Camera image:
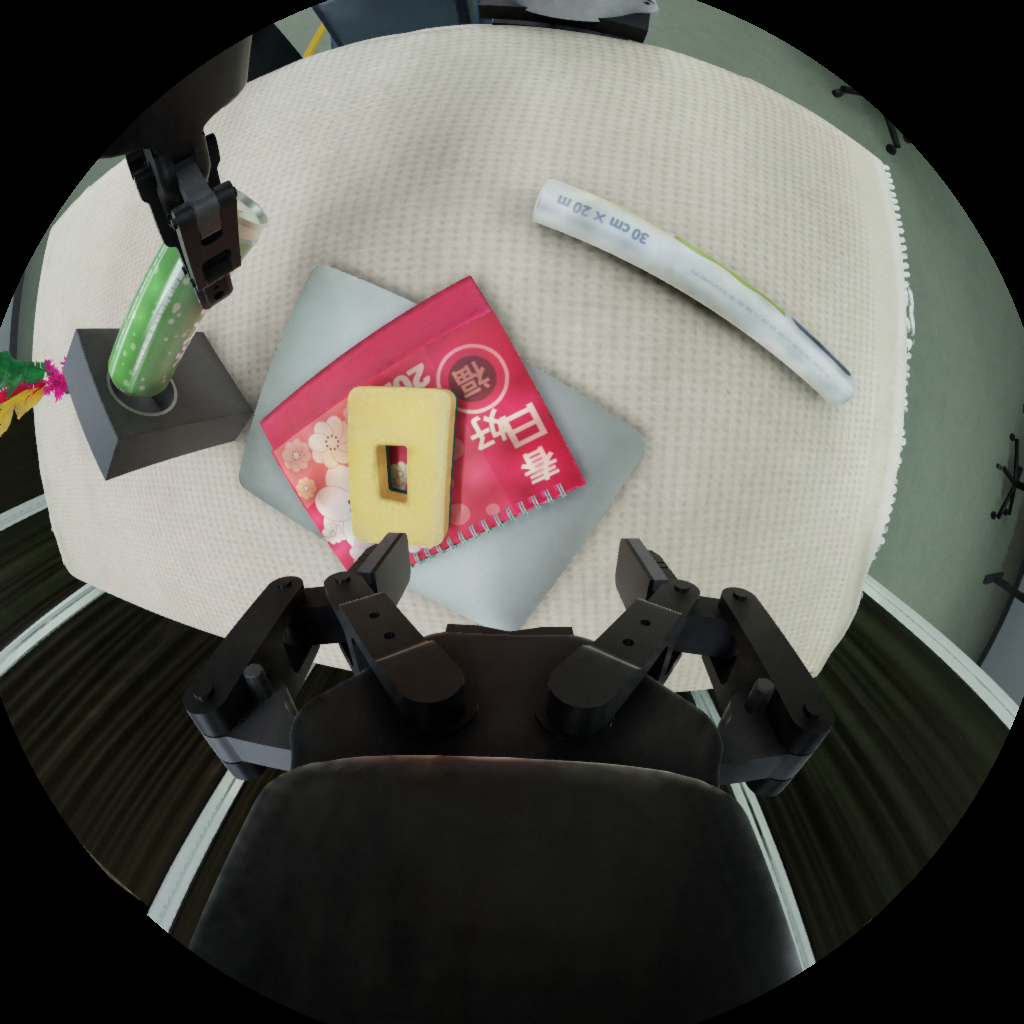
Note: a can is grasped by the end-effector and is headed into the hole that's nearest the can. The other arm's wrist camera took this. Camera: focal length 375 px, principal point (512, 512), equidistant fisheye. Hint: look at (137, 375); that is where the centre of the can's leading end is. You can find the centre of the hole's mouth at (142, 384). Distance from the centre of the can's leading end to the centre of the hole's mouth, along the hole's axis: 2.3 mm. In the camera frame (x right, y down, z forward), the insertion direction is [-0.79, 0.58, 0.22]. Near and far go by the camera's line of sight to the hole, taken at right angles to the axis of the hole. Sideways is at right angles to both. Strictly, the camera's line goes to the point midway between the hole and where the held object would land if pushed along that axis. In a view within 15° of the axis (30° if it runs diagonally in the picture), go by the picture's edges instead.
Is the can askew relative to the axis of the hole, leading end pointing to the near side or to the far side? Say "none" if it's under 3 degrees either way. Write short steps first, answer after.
If it were straight, the can would be seen about 55° from end-on
It's seen about 51° from end-on
Its rear end leans 55 - 51 = 4° to the near side, so its leading end points to the far side
=> Far side

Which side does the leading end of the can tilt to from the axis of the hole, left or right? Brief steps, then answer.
Leading end at (137, 375)
50 mm back along its center line: (161, 321)
If it were straight, that would be at (164, 320)
The difference has a component of 2.7 px left
At about 1.25 px/mm, that's 2.7 / 1.25 = 2.2 mm
Its rear end leans asin(2.2 / 50) = 3° that way, so its leading end points right
=> Right

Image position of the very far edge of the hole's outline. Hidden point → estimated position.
(152, 364)

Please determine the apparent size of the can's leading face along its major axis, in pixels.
56

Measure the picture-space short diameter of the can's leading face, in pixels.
43

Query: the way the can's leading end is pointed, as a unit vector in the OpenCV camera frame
[-0.79, 0.53, 0.29]

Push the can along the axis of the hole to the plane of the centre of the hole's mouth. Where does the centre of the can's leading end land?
(136, 378)
